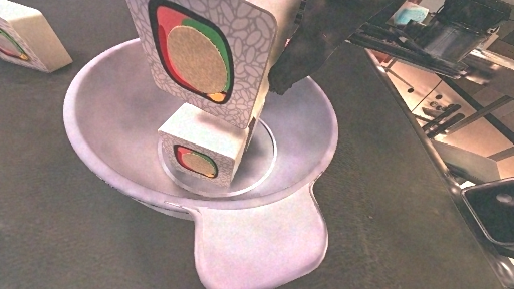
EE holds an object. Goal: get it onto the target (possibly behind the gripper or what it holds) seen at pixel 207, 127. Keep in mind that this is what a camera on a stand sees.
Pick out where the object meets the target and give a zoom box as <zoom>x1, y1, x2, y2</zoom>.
<zoom>110, 0, 370, 260</zoom>
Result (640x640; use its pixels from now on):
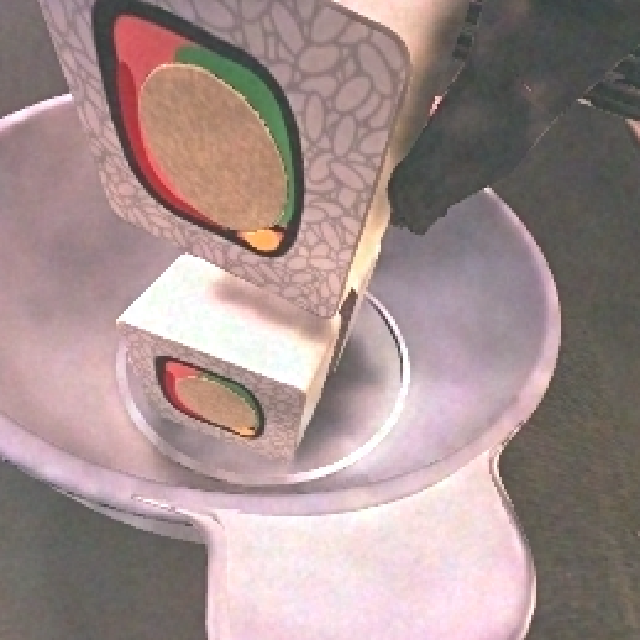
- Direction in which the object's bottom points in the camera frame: [-0.24, 0.50, 0.83]
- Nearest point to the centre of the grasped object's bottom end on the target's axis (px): [239, 307]
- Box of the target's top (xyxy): [116, 251, 342, 390]
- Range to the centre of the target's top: 8.0 cm
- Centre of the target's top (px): [239, 314]
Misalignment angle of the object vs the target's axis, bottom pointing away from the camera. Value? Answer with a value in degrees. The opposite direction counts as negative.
6
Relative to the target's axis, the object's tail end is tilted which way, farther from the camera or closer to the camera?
Closer
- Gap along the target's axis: 2.1 mm
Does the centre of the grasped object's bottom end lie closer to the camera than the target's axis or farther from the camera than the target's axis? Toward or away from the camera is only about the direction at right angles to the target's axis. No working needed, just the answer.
Farther
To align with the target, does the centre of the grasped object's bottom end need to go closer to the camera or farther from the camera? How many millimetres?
Closer, 13.9 mm
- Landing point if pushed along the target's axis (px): [278, 269]
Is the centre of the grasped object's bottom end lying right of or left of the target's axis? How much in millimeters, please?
Right, 7.4 mm
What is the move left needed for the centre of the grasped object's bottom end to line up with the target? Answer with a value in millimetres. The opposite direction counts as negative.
7.4
